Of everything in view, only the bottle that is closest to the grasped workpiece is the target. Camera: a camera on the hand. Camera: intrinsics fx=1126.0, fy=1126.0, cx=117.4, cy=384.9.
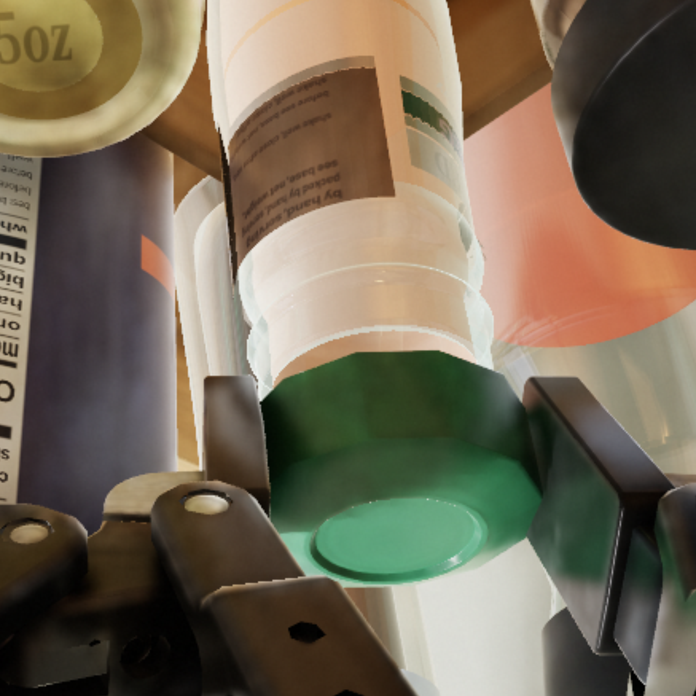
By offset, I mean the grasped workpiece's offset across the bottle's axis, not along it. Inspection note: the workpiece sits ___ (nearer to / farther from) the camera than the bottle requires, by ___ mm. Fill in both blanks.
Nearer to, 2.0 mm

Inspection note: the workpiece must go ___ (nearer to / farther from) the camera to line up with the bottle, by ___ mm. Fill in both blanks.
Farther from, 2.0 mm

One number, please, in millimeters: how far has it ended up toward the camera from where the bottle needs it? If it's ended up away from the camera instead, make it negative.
+2.0 mm

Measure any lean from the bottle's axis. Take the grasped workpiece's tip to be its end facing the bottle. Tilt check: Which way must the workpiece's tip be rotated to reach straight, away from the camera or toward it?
The tip must be rotated 5° toward the camera.

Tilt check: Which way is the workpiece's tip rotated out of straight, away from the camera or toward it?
The tip is rotated 5° away from the camera.
